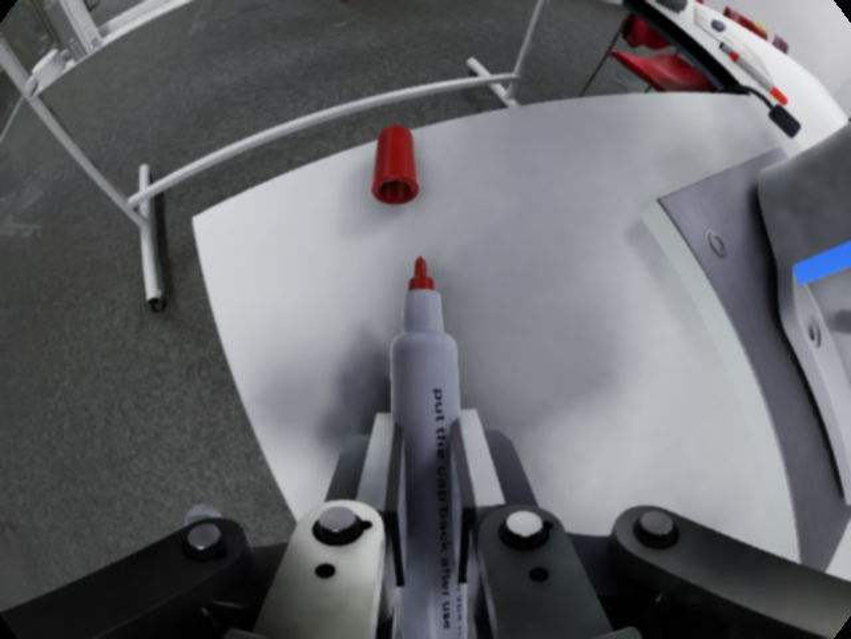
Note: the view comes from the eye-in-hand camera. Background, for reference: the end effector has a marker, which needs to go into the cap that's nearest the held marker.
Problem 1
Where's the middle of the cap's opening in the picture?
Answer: (395, 192)
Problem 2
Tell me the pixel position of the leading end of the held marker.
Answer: (420, 255)
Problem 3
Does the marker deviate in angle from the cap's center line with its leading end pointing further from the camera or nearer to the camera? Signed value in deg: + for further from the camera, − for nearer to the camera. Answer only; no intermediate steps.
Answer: 0
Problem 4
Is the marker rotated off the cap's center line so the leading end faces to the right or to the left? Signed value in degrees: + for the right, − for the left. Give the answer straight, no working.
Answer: 0
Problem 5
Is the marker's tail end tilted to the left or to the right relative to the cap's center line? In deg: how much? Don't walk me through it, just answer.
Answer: 0 deg
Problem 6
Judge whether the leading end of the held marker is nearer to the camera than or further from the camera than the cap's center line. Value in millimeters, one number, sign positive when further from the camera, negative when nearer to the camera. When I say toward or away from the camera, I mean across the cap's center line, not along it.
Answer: -7
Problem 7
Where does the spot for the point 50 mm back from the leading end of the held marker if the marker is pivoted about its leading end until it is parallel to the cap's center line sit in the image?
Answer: (428, 439)
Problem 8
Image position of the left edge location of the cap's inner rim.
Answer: (378, 192)
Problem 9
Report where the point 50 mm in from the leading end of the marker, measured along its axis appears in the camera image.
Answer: (426, 439)
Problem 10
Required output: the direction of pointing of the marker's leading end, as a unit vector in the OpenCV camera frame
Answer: [-0.04, -0.95, 0.30]
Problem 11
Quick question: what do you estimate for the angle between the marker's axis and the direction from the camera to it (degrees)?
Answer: 62 deg
